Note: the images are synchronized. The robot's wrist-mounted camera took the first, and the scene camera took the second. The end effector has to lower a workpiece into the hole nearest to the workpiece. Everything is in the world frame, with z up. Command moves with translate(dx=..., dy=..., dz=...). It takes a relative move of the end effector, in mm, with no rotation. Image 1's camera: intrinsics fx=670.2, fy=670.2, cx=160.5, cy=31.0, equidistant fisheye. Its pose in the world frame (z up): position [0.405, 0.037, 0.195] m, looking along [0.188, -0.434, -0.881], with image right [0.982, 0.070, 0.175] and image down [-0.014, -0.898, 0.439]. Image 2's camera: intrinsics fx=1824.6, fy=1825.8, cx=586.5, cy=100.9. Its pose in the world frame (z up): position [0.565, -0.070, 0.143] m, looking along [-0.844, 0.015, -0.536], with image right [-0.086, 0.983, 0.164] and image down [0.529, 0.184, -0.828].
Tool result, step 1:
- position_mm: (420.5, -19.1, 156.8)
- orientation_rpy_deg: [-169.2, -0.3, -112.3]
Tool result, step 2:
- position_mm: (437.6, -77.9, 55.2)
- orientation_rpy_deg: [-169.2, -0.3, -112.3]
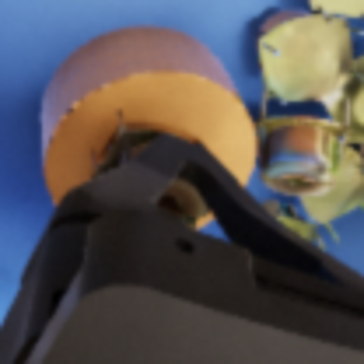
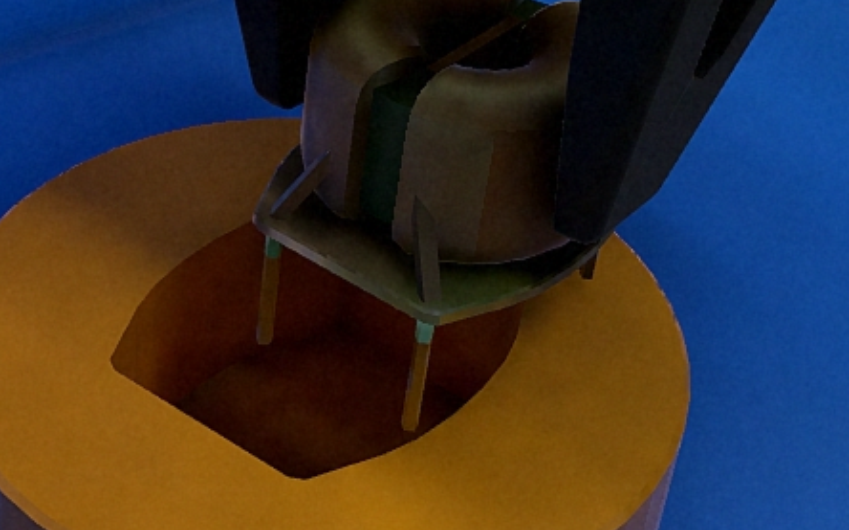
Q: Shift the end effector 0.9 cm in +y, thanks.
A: translate(dx=0.0, dy=9.0, dz=0.0)
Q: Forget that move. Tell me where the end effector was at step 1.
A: (420.5, -19.1, 156.8)
